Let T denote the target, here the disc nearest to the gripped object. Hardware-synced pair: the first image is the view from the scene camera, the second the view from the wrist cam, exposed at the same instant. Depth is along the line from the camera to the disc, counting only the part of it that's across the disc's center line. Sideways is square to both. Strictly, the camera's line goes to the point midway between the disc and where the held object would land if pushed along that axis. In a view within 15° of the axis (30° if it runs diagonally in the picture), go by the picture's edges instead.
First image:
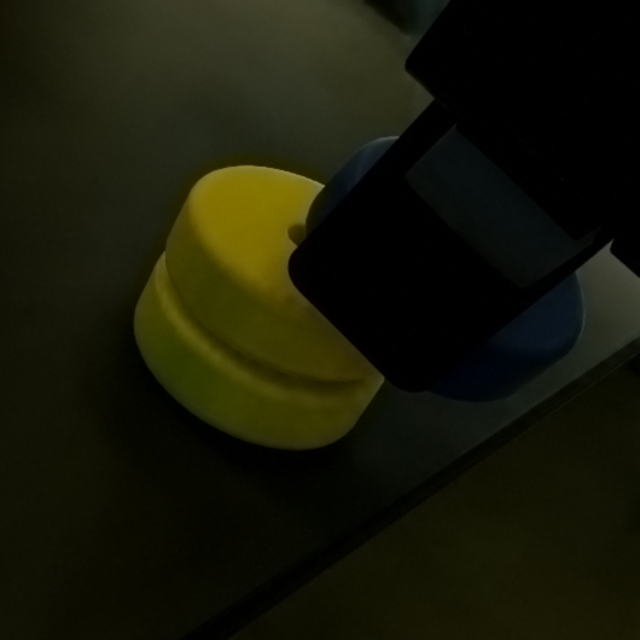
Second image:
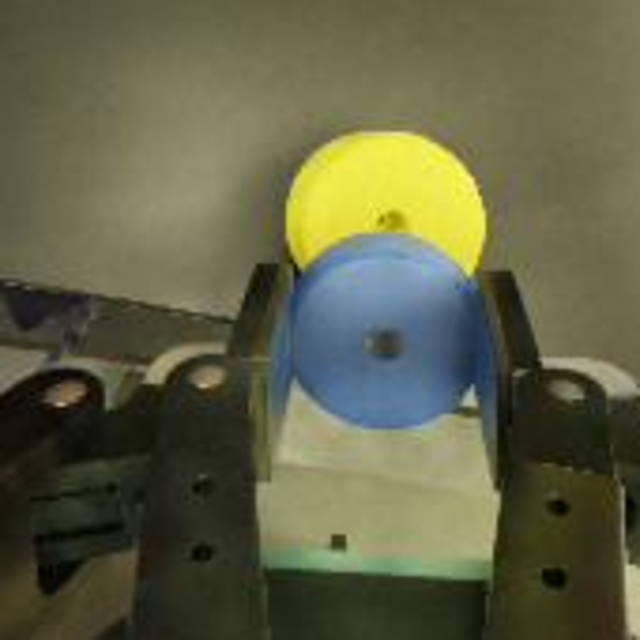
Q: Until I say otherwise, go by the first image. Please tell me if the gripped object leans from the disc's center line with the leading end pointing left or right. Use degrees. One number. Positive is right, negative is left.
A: -11
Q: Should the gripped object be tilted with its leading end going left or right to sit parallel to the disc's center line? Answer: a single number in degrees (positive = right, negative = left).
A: 11
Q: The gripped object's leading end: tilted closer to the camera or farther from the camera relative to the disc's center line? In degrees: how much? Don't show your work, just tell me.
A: Farther, 7°
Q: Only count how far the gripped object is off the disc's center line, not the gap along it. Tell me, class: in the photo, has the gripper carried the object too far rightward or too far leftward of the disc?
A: It has carried it too far rightward.
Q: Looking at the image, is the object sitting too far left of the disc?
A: No
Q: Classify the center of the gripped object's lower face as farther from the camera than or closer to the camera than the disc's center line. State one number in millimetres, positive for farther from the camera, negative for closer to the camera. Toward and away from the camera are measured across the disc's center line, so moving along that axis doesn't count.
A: -4.7
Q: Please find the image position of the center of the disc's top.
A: (310, 239)
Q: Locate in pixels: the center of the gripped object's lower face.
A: (417, 288)
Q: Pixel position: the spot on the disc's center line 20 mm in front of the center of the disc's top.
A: (375, 124)
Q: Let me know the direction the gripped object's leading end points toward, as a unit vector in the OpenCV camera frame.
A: [-0.39, 0.60, 0.70]
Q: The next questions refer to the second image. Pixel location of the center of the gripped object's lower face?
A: (383, 316)
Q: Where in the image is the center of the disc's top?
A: (393, 227)
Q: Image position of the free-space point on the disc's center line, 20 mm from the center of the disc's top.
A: (406, 248)
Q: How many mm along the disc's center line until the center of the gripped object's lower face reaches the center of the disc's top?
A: 4.3 mm
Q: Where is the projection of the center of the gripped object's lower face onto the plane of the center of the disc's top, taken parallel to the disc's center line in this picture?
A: (381, 309)
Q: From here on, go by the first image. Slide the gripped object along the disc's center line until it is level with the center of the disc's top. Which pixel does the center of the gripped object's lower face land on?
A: (402, 311)
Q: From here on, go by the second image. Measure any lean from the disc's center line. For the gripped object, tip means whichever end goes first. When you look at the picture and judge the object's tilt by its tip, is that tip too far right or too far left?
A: The tip is too far right.
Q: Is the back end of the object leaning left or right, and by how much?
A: Left, 6°
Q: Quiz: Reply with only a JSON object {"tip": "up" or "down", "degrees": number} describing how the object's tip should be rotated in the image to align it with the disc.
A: {"tip": "down", "degrees": 12}
